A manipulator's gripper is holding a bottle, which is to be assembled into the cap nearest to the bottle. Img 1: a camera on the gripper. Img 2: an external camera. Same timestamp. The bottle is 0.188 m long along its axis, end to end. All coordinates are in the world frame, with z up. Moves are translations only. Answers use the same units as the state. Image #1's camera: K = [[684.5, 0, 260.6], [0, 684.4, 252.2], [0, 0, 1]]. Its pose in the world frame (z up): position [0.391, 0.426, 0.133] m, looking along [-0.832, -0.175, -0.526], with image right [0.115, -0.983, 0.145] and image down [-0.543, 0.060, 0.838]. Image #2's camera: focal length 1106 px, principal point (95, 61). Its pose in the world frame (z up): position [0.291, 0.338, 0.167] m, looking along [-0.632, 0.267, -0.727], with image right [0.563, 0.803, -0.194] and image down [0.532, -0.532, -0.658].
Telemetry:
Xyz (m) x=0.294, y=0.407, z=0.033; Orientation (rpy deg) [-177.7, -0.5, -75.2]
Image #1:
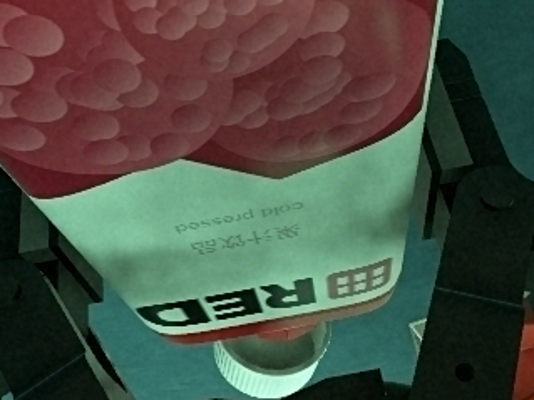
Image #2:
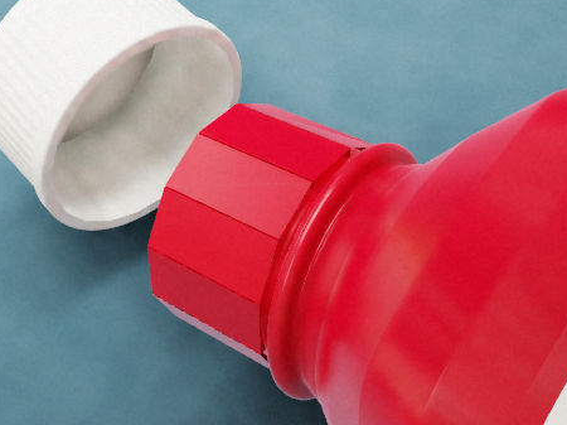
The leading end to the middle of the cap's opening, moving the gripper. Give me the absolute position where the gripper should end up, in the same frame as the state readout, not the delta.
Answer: x=0.276, y=0.407, z=0.035
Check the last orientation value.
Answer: [-177.7, -0.5, -75.2]
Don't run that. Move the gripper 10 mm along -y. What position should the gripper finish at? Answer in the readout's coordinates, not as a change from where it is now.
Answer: x=0.294, y=0.397, z=0.033
